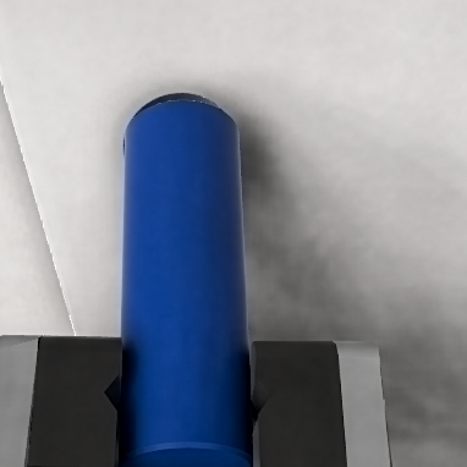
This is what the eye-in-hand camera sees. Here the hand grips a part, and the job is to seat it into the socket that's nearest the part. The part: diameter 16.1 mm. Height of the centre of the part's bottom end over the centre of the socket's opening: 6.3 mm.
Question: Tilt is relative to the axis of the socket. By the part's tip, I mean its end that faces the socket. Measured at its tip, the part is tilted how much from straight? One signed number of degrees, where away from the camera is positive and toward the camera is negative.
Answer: -27°
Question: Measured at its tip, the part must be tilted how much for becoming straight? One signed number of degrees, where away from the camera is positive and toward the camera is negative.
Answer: +27°
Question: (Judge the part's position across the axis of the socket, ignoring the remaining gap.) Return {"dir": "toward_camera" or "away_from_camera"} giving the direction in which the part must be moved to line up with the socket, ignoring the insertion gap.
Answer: {"dir": "away_from_camera"}
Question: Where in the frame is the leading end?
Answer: [181, 135]
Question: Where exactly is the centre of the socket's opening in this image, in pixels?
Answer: [180, 147]
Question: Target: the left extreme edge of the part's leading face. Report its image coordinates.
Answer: [125, 138]
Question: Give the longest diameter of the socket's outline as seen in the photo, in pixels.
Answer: 113 px
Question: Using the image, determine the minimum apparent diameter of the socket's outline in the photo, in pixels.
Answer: 103 px
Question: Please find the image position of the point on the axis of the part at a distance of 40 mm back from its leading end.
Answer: [185, 397]
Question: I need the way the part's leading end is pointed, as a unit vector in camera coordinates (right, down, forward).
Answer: [-0.01, -0.89, 0.45]
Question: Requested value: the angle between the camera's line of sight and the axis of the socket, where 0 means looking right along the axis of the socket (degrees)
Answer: 25 degrees
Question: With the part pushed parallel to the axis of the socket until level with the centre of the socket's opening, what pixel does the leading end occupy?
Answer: [179, 117]
